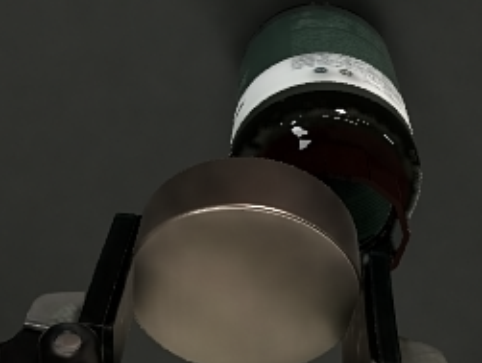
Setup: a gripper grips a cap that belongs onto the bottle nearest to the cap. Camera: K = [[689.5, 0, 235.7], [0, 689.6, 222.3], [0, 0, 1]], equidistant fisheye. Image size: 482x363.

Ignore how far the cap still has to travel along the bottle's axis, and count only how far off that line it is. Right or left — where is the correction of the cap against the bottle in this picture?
Right

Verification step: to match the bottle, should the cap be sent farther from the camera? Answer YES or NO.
YES

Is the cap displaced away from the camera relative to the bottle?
No

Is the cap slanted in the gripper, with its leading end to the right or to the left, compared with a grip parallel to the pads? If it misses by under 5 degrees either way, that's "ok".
ok

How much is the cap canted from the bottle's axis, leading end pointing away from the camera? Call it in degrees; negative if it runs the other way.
-1
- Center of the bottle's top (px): (328, 239)
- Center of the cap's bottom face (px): (246, 247)
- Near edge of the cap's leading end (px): (241, 156)
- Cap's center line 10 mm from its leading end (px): (244, 276)
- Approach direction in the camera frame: [0.06, -0.63, 0.78]
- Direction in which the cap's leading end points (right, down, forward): [0.07, -0.64, 0.77]
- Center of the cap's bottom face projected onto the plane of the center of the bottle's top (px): (251, 185)
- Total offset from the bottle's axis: 29.3 mm
